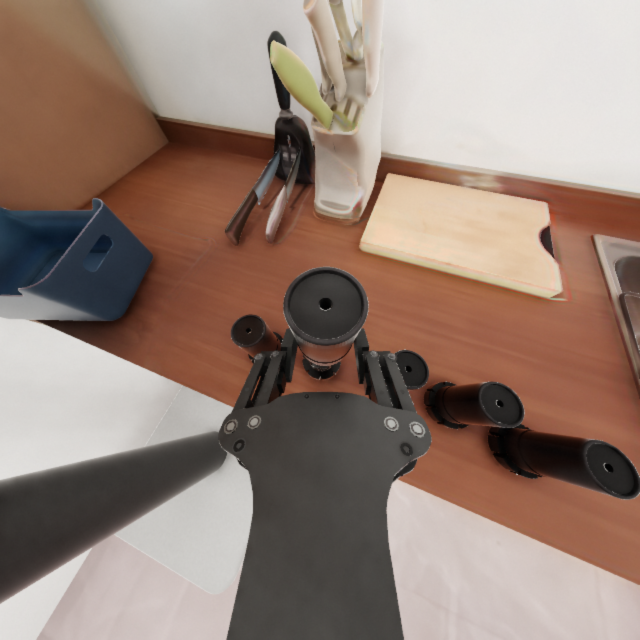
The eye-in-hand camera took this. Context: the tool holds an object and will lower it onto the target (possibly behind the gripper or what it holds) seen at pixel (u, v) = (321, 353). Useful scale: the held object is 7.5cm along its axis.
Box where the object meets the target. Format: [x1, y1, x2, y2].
[210, 210, 400, 400]
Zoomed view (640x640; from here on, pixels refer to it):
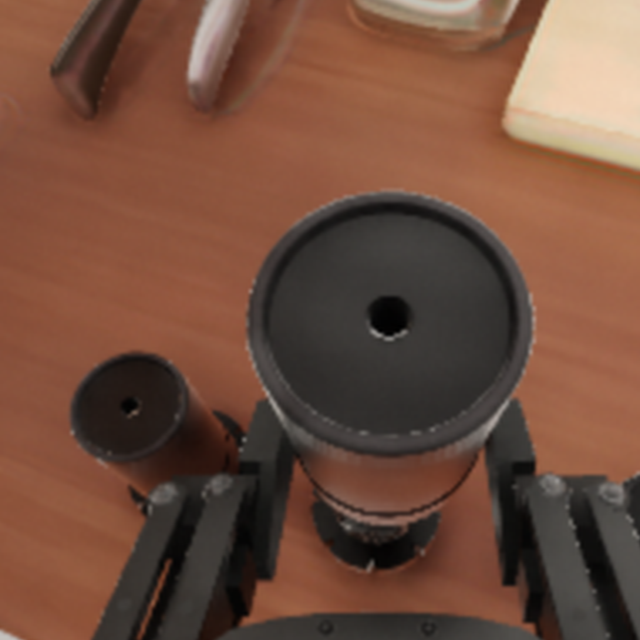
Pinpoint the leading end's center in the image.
[386, 436]
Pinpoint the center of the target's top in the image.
[376, 484]
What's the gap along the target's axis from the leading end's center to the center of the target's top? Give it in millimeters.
Can't tell exactly from nearly end-on: roughly 85 to 111 mm. A look from the side would help.
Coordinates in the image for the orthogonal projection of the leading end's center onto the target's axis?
[373, 397]
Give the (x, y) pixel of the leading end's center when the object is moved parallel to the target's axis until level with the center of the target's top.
[385, 512]
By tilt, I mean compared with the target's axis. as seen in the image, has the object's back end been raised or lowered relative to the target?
it's been lowered.
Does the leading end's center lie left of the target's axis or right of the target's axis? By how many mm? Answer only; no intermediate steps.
Right, 3.3 mm
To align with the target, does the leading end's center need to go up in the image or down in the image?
Up
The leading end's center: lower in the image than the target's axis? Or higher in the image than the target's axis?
Lower
